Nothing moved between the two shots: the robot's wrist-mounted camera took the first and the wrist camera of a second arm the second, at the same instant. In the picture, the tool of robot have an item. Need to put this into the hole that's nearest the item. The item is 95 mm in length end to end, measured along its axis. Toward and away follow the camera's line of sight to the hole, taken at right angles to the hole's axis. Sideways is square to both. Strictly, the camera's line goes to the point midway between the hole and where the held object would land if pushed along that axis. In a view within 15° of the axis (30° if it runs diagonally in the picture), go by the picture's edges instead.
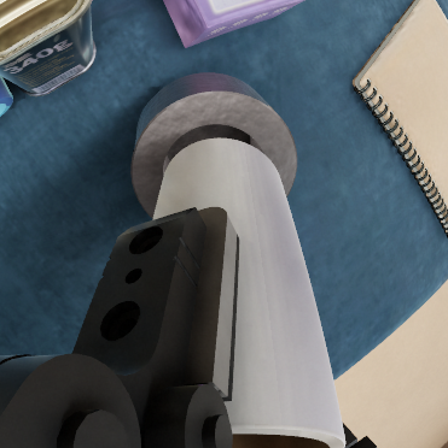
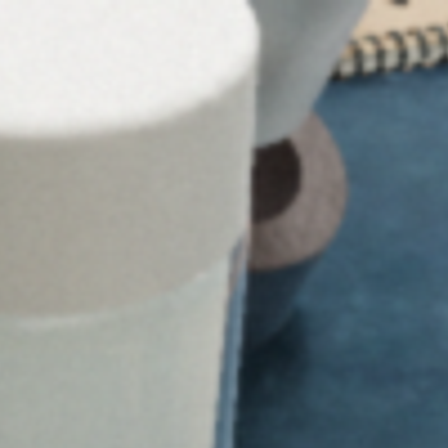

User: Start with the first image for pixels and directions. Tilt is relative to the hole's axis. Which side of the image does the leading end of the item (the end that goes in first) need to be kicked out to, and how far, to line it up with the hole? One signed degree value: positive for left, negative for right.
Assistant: 7°
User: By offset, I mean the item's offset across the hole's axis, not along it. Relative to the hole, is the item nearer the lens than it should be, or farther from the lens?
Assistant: Nearer
